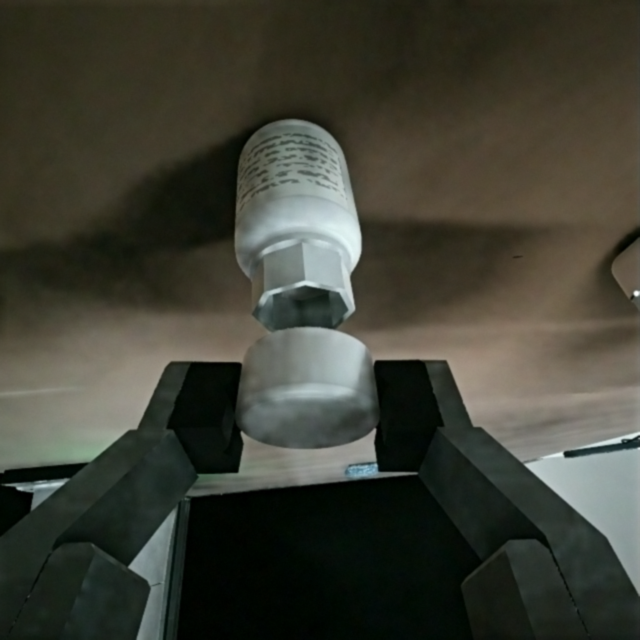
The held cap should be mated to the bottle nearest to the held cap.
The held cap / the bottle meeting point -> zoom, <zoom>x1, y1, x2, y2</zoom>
<zoom>190, 230, 460, 500</zoom>
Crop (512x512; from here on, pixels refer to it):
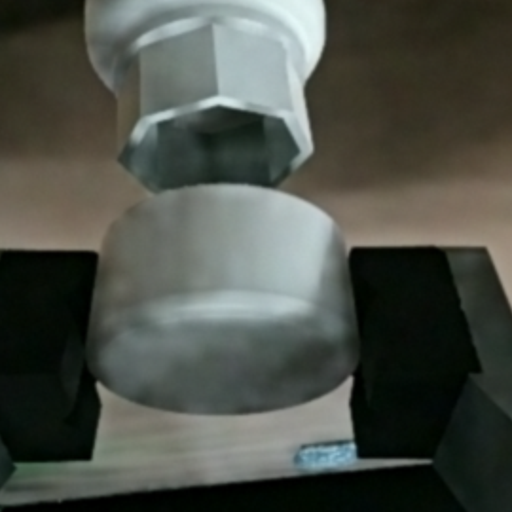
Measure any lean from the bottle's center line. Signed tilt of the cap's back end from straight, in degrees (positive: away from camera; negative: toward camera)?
-10°
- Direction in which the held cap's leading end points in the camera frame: [-0.02, -0.77, 0.64]
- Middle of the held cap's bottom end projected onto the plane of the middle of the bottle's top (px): (217, 175)
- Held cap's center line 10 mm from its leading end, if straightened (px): (230, 339)
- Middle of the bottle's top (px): (216, 156)
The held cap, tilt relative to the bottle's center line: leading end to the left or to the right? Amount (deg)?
Right, 4 degrees
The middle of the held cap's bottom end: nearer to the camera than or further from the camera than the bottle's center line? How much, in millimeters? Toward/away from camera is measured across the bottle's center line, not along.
Further, 4.7 mm
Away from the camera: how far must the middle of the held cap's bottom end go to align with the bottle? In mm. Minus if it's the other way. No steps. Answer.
-4.7
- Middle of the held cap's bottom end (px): (223, 257)
